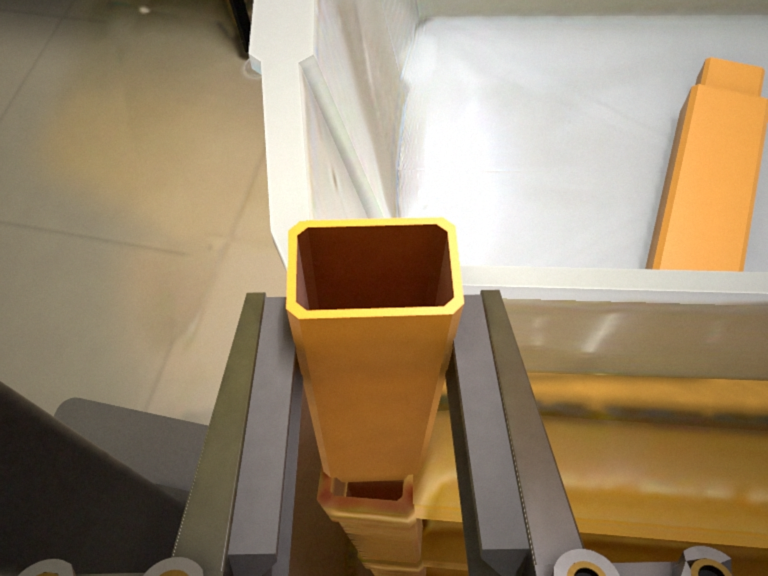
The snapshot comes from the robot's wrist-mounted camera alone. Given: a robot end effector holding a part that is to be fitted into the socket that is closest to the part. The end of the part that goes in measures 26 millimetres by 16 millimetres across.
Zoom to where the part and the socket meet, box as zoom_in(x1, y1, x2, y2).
zoom_in(290, 340, 490, 540)
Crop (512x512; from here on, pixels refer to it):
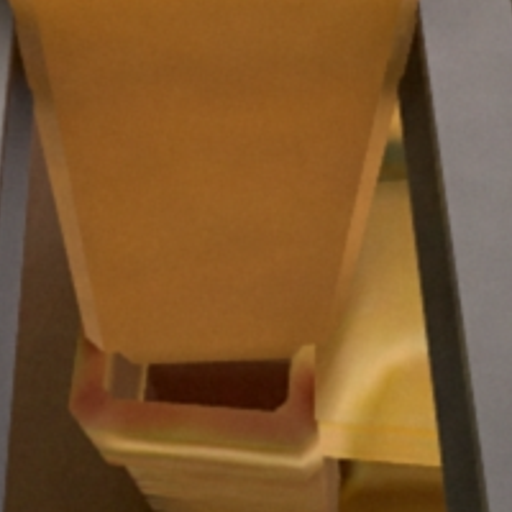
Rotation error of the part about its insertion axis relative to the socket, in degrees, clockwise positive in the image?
-8
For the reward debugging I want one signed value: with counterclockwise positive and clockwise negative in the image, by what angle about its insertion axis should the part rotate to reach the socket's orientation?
-8°
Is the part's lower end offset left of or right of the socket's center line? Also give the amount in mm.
Right, 2.1 mm
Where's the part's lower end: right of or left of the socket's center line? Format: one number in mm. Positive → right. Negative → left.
2.1
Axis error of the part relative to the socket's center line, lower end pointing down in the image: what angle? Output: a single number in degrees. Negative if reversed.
0
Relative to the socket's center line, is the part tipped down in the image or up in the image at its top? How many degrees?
0°
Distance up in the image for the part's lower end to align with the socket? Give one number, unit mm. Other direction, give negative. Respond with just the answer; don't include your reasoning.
-4.3
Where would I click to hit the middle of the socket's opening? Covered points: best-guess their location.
x=199, y=346
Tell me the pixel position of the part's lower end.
x=210, y=305
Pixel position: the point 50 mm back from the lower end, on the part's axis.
x=211, y=193
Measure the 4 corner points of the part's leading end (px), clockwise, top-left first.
x=119, y=254, x=297, y=247, x=304, y=357, x=120, y=364
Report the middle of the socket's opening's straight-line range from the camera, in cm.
27.6 cm
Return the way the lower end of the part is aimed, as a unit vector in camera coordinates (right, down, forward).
[-0.02, 0.48, 0.88]
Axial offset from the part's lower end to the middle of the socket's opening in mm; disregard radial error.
Can't tell exactly when looking along the axis: about 0 to 10 mm. A look from the side would settle it.
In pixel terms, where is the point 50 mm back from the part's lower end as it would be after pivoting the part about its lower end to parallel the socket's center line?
x=177, y=196
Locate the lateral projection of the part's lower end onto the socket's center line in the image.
x=196, y=335
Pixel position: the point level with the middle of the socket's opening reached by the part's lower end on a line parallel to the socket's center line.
x=214, y=316
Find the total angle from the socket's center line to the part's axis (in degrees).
5°
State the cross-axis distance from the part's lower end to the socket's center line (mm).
4.8 mm
